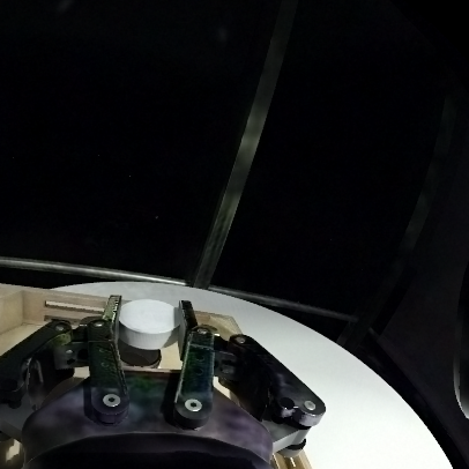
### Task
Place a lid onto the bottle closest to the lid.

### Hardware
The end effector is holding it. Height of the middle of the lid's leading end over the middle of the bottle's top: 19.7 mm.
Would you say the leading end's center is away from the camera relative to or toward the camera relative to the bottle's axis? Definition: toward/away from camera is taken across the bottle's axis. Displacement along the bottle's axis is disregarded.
toward
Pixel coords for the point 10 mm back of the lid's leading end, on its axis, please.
(149, 316)
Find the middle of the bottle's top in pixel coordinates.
(136, 348)
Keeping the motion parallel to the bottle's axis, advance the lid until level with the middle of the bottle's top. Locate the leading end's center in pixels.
(141, 353)
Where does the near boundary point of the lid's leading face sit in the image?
(142, 349)
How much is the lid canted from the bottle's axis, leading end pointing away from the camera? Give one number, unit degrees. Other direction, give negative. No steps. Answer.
-1.2
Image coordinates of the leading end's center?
(148, 330)
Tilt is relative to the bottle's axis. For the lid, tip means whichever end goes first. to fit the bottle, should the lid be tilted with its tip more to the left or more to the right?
left
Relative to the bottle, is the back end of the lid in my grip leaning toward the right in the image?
No
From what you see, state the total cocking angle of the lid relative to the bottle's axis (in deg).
10.5
